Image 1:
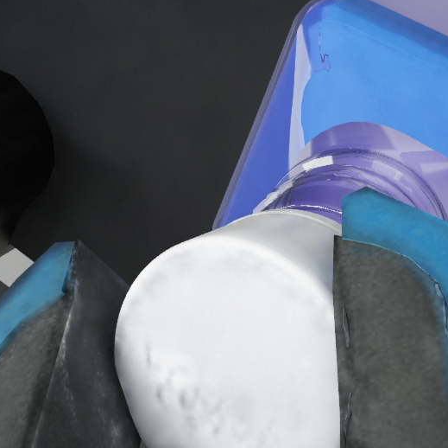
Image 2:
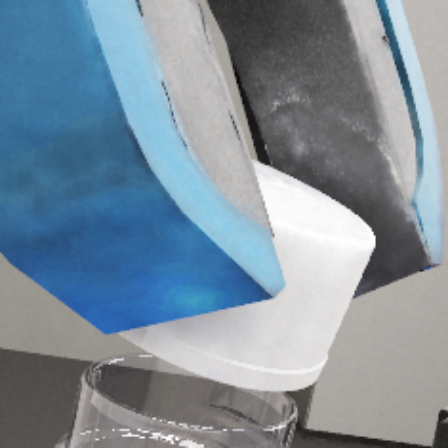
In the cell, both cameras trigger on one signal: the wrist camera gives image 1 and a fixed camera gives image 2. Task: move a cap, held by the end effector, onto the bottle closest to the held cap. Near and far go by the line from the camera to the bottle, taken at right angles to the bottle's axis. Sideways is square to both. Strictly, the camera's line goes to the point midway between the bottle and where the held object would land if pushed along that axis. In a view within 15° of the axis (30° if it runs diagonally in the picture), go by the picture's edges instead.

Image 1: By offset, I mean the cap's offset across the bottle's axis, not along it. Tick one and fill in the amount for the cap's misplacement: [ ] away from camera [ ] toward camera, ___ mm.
Away from camera, 3 mm

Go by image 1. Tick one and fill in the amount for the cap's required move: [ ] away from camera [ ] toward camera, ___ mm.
Toward camera, 3 mm

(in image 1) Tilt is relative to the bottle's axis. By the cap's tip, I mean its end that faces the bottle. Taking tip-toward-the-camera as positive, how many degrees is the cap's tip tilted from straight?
-8 degrees

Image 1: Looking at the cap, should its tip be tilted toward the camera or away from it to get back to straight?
toward

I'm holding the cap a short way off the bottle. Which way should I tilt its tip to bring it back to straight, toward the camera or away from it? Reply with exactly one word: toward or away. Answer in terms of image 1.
toward

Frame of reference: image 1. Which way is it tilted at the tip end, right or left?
right
